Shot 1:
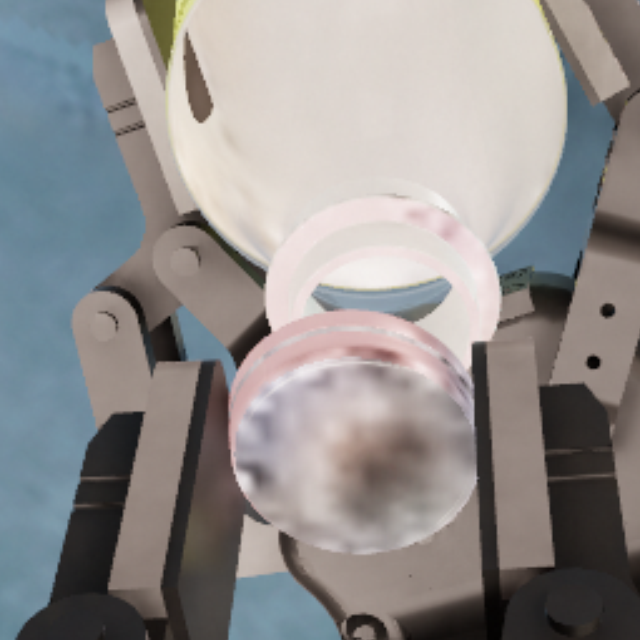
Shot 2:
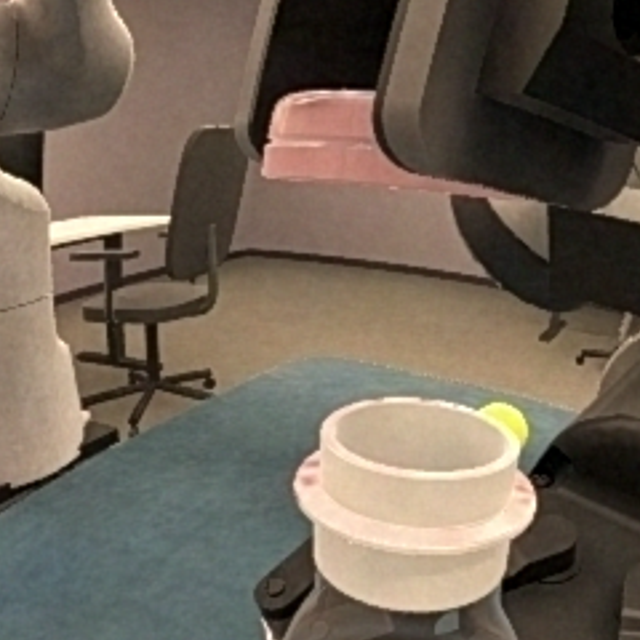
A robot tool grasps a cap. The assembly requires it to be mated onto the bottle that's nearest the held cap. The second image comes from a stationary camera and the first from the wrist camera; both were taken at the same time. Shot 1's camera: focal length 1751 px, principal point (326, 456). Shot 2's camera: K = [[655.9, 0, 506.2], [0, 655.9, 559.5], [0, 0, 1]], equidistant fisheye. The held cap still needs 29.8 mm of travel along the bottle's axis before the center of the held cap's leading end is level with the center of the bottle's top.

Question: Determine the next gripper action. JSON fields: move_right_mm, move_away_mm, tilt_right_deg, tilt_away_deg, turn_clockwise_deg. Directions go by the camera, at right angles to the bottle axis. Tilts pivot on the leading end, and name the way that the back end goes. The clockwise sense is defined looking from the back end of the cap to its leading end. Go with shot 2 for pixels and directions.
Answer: {"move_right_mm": 4.9, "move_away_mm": 6.1, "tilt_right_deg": -1, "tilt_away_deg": 1, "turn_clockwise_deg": 0}
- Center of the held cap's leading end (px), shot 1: (354, 416)
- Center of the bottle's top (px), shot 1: (385, 331)
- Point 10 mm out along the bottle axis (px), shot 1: (384, 373)
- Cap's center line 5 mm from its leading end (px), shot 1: (352, 442)
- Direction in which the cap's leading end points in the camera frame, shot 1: [0.06, -0.59, 0.80]
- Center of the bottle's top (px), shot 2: (421, 431)
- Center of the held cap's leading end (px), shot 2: (403, 184)
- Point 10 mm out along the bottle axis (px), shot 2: (429, 353)
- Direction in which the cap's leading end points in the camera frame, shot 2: [-0.16, 0.82, 0.54]
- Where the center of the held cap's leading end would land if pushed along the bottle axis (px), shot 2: (378, 448)
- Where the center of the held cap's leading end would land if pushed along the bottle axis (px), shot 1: (361, 282)
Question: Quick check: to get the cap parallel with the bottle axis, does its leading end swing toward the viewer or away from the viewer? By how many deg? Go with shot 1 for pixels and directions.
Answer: 0 degrees
